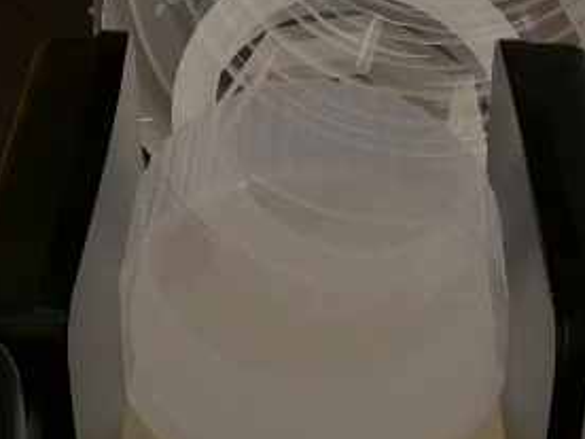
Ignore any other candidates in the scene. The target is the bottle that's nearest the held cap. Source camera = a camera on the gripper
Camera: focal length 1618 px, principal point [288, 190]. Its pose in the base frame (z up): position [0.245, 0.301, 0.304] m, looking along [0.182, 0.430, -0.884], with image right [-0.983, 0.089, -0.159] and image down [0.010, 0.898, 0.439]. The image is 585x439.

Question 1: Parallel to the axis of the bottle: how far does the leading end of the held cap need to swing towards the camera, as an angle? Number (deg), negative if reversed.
-1
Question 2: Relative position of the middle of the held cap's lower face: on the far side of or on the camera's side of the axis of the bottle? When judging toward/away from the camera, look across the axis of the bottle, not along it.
Far side
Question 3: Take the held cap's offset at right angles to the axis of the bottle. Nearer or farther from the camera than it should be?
farther
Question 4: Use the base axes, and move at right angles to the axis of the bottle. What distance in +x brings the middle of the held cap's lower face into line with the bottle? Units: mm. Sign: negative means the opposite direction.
-1.3
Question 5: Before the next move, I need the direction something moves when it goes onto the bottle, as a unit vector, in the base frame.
[0.00, 0.00, -1.00]
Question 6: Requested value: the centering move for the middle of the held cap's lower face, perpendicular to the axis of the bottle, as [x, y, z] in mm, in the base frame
[-1.3, -2.7, 0.0]
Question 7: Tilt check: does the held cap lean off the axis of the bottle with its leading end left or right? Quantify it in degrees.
8 deg left
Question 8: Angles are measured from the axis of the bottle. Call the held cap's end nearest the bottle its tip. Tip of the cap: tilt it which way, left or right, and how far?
8° to the right
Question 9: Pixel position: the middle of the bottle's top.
[335, 195]
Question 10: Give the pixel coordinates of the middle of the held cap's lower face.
[314, 247]
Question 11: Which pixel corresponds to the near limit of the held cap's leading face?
[365, 82]
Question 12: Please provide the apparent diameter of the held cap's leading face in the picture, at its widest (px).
378
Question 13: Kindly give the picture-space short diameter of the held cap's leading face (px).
321
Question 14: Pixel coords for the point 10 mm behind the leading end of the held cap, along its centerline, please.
[311, 320]
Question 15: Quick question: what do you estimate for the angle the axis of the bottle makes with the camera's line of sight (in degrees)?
27
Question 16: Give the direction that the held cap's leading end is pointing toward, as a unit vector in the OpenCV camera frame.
[0.04, -0.49, 0.87]
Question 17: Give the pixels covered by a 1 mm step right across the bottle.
12.8
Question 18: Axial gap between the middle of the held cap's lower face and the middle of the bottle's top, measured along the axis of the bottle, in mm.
3.7 mm
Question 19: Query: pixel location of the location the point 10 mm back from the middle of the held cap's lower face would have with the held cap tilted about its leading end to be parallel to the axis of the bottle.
[294, 312]
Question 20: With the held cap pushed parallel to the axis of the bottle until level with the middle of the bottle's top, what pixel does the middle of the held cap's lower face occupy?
[321, 225]
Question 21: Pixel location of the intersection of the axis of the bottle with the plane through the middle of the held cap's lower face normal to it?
[328, 216]
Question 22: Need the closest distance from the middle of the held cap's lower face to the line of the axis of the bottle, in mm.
3.0
